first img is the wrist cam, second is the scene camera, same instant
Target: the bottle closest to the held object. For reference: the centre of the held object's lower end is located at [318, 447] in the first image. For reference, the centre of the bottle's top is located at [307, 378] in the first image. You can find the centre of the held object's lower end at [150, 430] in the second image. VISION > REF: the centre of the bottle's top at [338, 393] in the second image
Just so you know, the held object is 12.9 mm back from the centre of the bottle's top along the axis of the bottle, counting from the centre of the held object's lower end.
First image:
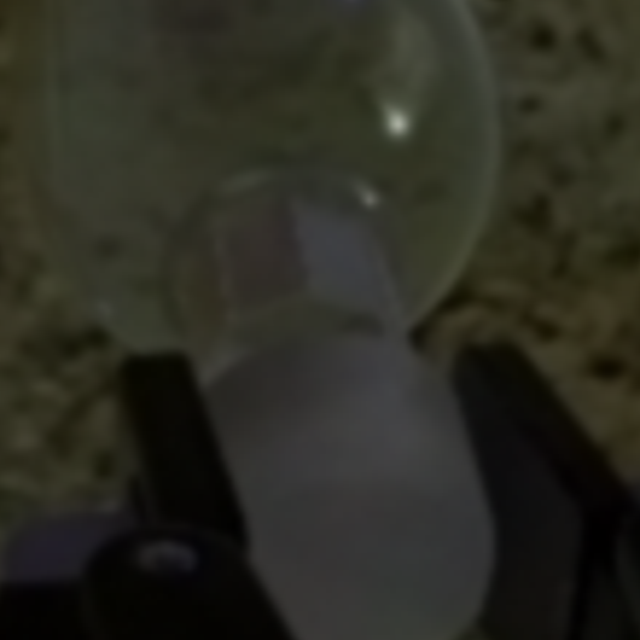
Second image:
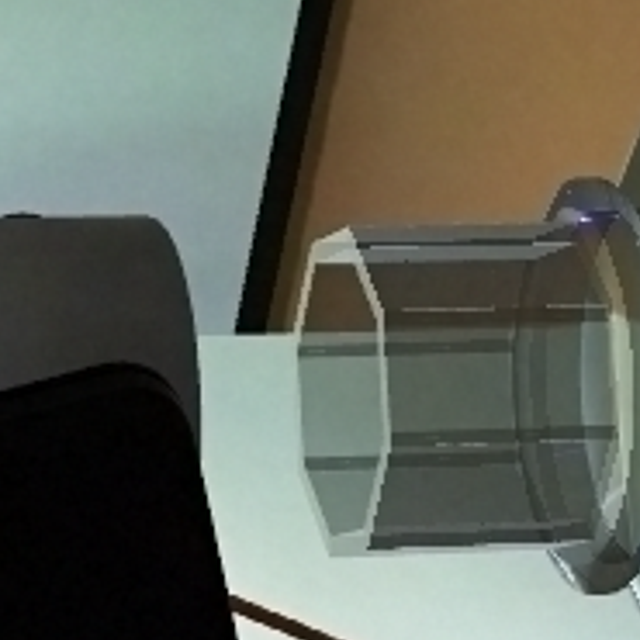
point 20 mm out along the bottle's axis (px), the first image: [334, 513]
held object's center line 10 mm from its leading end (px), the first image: [334, 521]
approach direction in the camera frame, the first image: [0.05, -0.56, 0.83]
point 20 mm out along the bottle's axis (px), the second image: [42, 402]
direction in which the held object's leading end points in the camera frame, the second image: [0.96, -0.01, 0.28]
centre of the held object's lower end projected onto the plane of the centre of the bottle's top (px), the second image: [339, 424]
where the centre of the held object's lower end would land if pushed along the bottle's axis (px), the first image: [301, 363]
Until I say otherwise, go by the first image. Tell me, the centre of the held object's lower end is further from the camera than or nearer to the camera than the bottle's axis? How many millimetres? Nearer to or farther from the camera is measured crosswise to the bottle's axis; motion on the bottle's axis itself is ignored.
nearer, 2.0 mm
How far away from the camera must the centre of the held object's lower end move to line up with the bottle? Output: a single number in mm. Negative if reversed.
2.0
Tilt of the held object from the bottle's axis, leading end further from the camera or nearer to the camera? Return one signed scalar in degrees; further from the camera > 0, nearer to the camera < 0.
-1
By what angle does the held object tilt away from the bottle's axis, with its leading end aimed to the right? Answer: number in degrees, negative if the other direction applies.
-1
